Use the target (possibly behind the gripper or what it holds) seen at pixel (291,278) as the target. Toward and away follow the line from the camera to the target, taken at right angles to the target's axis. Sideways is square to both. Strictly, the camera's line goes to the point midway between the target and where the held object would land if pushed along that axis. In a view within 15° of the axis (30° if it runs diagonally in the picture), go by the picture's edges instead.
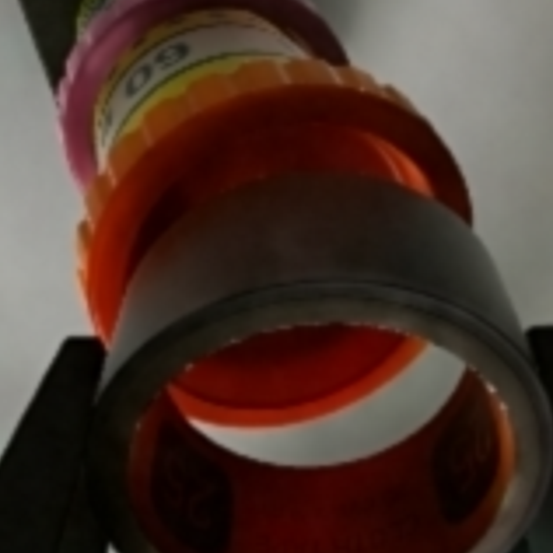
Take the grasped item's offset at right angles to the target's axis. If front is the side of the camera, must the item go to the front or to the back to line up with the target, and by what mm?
To the front, 5 mm.
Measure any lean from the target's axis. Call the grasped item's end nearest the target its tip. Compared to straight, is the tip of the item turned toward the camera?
No
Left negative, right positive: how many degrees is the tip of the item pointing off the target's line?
12°
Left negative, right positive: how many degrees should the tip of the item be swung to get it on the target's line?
-12°
